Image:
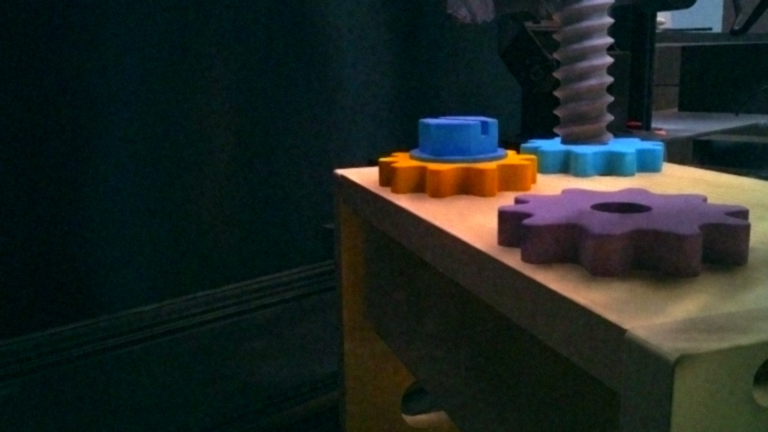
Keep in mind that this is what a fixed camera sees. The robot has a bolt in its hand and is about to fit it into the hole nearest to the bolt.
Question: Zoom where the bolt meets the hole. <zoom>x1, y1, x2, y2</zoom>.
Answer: <zoom>378, 0, 768, 390</zoom>
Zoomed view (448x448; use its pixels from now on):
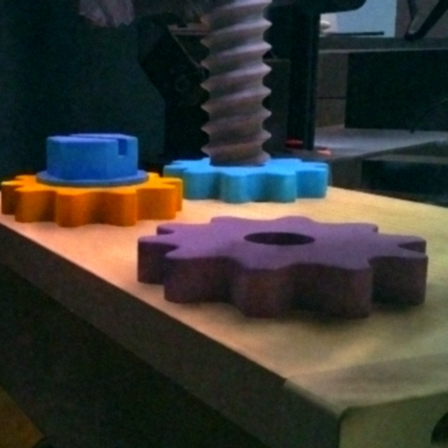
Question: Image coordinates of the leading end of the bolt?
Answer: (239, 165)
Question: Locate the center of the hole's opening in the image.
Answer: (278, 238)
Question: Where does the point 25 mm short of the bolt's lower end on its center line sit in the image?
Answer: (239, 28)
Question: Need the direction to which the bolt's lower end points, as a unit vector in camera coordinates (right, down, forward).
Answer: [0.05, 0.98, 0.18]
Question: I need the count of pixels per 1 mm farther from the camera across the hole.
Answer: 1.0
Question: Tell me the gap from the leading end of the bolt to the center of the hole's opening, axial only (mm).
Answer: 14.8 mm
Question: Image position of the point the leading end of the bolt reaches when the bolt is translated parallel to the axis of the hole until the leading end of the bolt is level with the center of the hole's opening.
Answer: (236, 242)
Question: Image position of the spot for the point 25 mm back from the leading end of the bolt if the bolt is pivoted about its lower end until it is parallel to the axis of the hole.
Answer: (243, 28)
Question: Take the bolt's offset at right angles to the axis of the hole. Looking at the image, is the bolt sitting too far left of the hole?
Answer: Yes
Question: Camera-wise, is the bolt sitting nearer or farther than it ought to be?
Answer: nearer
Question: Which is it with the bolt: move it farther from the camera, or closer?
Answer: Move it farther from the camera, 5.2 mm.
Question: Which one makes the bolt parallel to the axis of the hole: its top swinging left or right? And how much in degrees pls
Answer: right, 2 deg
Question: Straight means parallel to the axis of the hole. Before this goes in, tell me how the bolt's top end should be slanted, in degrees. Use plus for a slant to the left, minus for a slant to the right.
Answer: -2°
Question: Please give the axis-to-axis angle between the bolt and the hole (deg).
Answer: 2 deg
